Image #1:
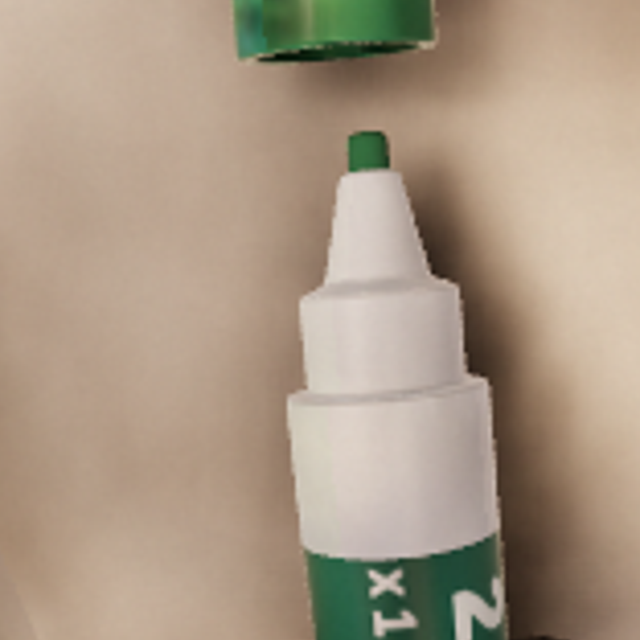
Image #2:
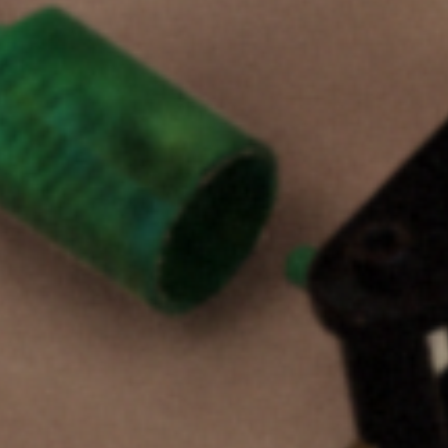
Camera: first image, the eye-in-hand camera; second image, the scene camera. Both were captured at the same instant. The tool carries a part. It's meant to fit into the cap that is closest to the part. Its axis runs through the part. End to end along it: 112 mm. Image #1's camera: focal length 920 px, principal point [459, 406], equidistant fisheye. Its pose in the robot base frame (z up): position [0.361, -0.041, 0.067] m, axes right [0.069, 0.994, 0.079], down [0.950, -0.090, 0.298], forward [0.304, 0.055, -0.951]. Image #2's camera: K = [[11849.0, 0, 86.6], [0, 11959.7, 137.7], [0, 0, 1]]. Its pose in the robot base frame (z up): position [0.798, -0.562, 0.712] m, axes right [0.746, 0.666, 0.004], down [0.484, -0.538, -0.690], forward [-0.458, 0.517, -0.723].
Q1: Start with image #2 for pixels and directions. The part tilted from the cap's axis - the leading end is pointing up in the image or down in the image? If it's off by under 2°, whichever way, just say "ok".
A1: Down

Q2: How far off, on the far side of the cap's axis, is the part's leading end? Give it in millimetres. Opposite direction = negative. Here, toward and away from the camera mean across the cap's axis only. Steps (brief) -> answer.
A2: Image #2: leading end at [294, 261], cap at [215, 230]
Image #1: leading end at [366, 133], cap at [337, 53]
Let g be the gap along the axis, d the offset away from image #2's camera, and s the offset downward in image #2
s ≈ -1.4 mm
In image #2 it looks 6.9 mm out along the axis: 0.9 g + 0.44 d = 6.9
In image #1 it looks 1.9 mm across the axis (right is positive): 0.62 d - 0.79 s = 1.9
Solving: g = 7.0 mm, d = 1.3 mm
Final answer: 1.3

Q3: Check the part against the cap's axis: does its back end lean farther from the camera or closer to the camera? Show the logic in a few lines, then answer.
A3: If it were straight, the part would be seen about 64° from end-on
It's seen about 56° from end-on
Its back end leans 64 - 56 = 8° closer to the camera, so its leading end points farther from the camera
Final answer: Closer
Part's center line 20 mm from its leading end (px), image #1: [385, 365]
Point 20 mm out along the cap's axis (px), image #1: [357, 282]
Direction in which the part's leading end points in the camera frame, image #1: [-0.08, -0.99, -0.13]
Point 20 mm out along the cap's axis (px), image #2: [396, 348]
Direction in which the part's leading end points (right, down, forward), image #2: [-0.73, -0.36, 0.58]
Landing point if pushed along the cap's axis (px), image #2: [230, 219]
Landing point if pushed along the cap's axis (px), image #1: [360, 51]
